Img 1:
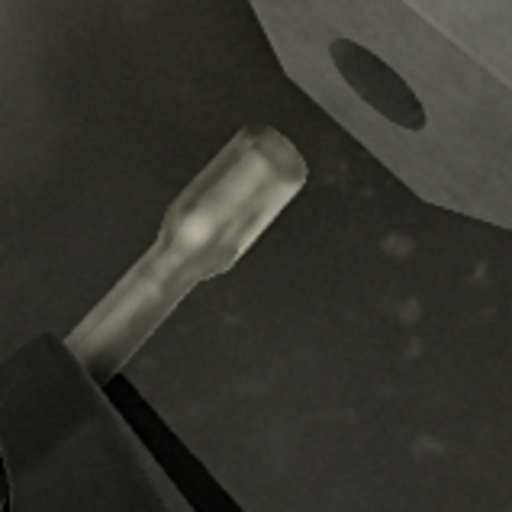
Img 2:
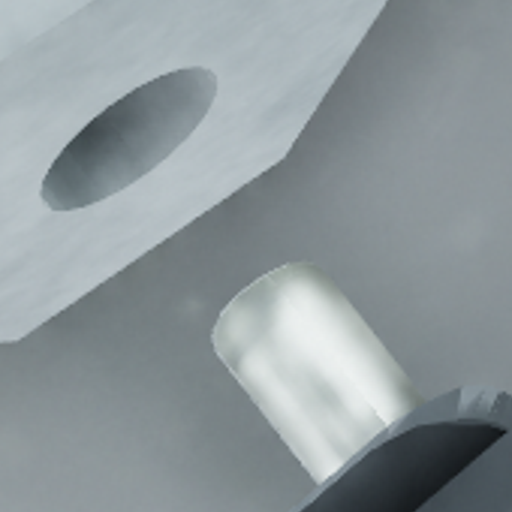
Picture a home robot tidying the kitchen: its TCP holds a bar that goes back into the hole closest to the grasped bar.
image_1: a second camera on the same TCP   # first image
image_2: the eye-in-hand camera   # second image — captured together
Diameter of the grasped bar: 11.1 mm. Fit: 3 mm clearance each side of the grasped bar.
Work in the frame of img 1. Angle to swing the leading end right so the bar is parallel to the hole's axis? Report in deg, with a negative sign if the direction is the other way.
+2

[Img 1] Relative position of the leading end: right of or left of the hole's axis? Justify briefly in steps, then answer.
Leading end at [280, 146], hole at [375, 84]
Gap along the axis ≈ 15.0 mm
Pushed straight in, it lands at [351, 74]
Its miss has a component of 23.8 px left
Scale that way ≈ 7.28 px/mm
Offset = 23.8 / 7.28 = 3.3 mm
Answer: Left

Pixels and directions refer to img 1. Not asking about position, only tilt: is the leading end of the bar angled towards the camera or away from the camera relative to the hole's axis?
Away

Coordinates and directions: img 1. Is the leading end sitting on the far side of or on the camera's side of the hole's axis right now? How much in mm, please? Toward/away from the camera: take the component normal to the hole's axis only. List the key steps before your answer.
Img 1: leading end at [280, 146], hole at [375, 84]
Img 2: leading end at [260, 298], hole at [130, 140]
Let g be the gap along the axis, d the offset away from img 1's camera, and s the offset to the right in img 1
s ≈ -3.3 mm
In img 1 it looks 15.5 mm out along the axis: 0.94 g + 0.35 d + 0.01 s = 15.5
In img 2 it looks 0.3 mm across the axis (right is positive): 0.68 d + 0.74 s = 0.3
Solving: g = 15.0 mm, d = 4.0 mm
Answer: 4.0 mm to the far side
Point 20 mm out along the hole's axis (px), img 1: [277, 185]
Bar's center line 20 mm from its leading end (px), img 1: [182, 255]
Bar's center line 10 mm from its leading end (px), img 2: [334, 393]
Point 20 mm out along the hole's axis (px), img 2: [285, 336]
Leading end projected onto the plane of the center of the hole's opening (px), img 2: [147, 155]

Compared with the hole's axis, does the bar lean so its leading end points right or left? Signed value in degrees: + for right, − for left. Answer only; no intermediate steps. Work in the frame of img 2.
0
